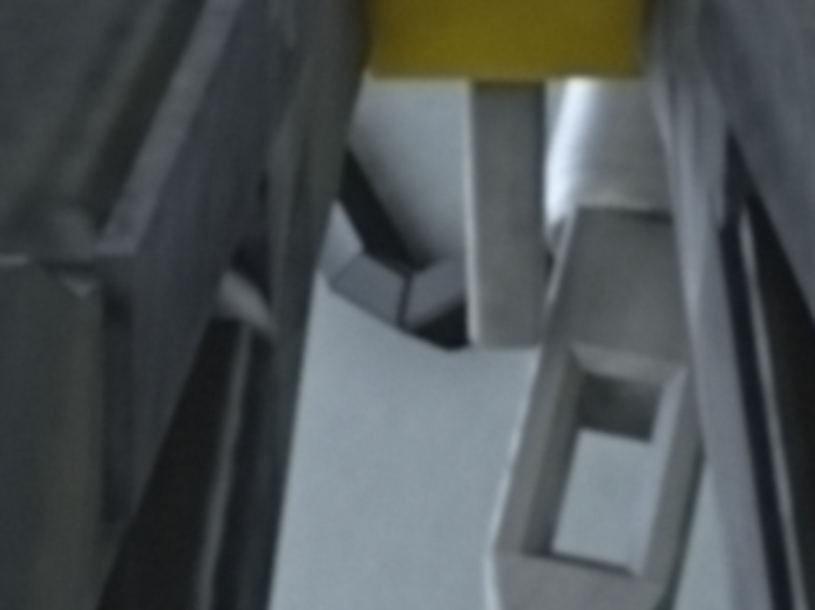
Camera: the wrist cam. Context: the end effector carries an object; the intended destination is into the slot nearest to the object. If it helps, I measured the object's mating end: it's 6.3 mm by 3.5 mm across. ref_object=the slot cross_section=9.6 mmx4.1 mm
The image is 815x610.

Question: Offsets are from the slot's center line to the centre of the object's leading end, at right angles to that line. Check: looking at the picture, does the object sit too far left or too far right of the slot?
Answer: Too far left
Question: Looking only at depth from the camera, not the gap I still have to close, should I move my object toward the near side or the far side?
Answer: Toward the near side.
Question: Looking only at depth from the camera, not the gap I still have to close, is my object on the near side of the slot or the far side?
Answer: It's on the far side.
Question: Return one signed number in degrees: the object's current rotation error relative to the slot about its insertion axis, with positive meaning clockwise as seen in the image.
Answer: -12.6
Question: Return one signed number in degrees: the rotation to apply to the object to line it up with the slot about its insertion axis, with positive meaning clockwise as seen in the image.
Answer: 12.6
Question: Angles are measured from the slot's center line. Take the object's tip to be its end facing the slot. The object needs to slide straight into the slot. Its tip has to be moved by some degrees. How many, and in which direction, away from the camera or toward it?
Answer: 4.8 degrees, away from the camera.
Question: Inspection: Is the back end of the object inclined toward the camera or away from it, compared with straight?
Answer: The back end is inclined 4.8° away from the camera.
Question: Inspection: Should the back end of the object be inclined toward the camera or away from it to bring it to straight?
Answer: The back end should be inclined 4.8° toward the camera.
